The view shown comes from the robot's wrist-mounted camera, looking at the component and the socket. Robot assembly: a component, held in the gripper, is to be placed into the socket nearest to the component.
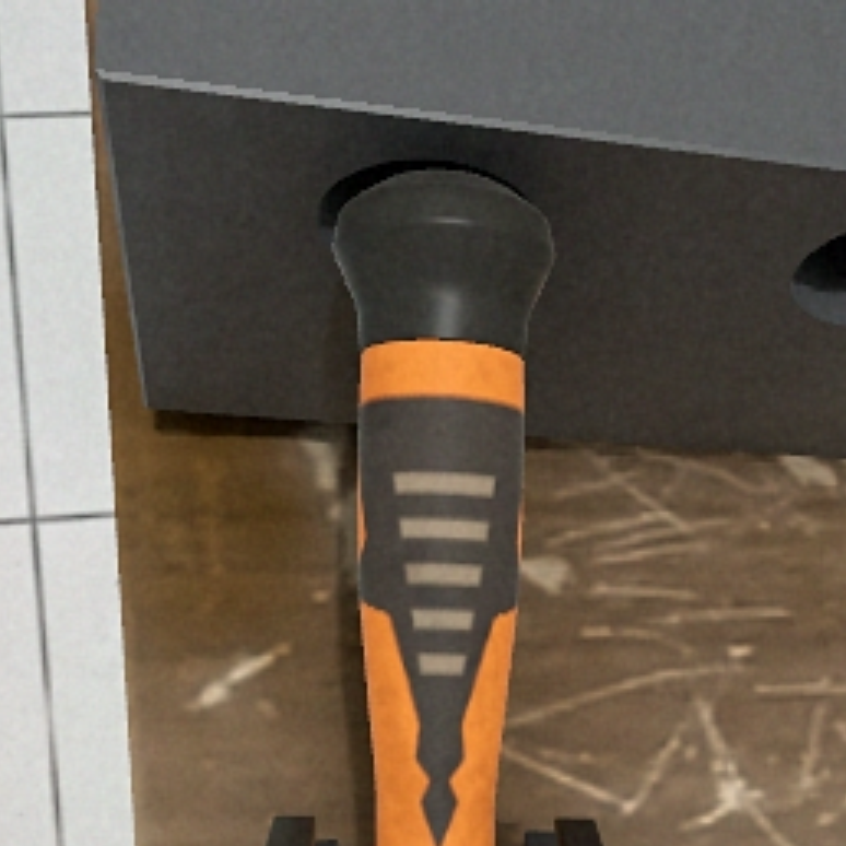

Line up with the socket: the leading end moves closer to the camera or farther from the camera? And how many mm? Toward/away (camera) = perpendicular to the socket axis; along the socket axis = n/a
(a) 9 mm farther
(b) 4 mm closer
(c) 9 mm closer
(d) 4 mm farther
a

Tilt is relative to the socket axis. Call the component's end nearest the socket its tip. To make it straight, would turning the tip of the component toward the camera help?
No

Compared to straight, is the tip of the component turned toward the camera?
Yes

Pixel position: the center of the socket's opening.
[427, 227]

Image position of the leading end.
[445, 180]

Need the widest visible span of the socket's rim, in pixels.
222 px

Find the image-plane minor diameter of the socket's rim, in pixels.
125 px

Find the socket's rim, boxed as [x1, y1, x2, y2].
[315, 159, 537, 285]

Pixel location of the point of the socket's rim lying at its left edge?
[316, 224]

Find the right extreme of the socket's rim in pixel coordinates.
[538, 230]

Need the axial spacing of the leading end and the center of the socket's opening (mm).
1 mm

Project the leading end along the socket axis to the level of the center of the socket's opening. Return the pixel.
[445, 171]

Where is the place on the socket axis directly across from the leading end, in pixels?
[428, 234]

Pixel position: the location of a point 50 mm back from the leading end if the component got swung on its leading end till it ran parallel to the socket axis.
[451, 705]
